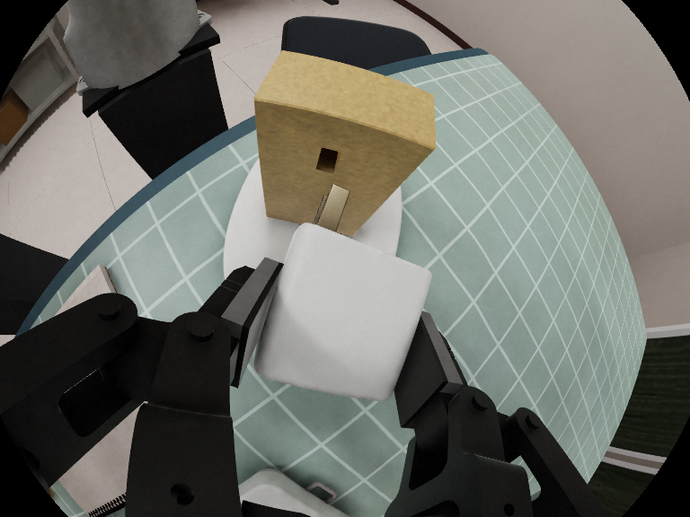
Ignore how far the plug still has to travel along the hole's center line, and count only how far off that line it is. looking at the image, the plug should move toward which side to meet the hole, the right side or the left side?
the left side

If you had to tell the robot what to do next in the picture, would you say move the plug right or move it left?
I'd say move it left.

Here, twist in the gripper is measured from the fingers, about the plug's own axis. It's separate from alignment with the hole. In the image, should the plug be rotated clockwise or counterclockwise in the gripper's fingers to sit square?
counterclockwise

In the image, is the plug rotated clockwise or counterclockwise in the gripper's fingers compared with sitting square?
clockwise

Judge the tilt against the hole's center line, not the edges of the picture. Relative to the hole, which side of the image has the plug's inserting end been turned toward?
Right

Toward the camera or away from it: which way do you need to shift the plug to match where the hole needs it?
Away

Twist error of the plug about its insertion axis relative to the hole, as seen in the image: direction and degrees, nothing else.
clockwise 5°

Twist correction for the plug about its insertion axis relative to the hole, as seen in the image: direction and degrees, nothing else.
counterclockwise 5°

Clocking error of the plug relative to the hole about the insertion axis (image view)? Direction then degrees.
CW 5 deg

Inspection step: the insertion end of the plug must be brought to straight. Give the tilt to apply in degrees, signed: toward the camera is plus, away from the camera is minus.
-8°
